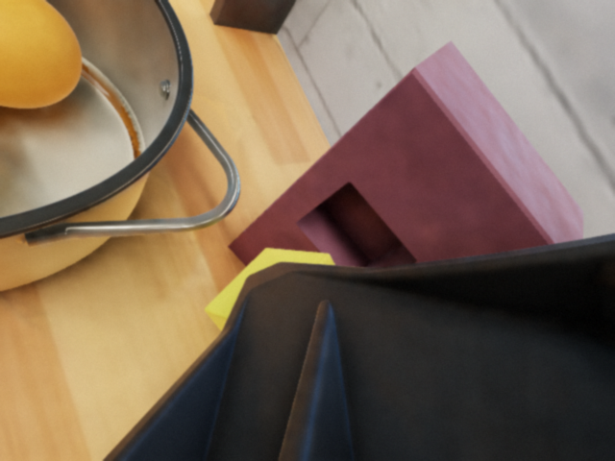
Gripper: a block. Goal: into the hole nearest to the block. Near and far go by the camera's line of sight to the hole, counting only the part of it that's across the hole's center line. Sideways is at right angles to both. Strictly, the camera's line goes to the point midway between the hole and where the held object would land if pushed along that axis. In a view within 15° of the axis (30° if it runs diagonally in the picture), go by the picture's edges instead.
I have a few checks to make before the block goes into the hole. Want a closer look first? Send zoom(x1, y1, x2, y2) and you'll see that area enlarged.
zoom(210, 130, 500, 420)
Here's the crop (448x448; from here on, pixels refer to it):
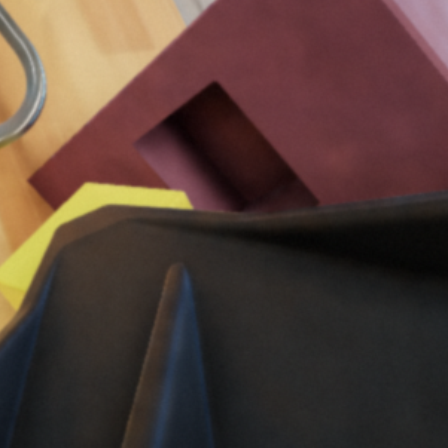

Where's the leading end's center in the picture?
[161, 239]

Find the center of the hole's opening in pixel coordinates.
[217, 171]

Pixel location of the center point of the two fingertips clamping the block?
[123, 272]

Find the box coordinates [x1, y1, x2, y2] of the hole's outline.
[131, 79, 321, 243]

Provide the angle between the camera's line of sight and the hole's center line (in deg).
46.6°

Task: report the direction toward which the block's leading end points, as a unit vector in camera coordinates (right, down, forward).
[0.58, -0.61, 0.54]

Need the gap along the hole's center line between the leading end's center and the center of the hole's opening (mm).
17.8 mm

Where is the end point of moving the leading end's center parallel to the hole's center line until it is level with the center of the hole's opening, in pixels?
[201, 188]

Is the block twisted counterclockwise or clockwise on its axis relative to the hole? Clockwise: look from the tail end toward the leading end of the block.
clockwise

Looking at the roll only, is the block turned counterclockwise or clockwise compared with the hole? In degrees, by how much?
clockwise, 23.7°

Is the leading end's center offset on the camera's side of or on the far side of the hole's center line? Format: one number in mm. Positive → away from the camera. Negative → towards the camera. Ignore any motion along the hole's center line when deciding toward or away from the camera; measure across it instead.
+7.8

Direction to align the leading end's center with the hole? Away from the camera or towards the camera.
towards

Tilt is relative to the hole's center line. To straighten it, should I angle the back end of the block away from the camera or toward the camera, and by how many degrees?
Toward the camera, 7.0 degrees

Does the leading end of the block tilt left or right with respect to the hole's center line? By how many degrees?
right, 0.5°
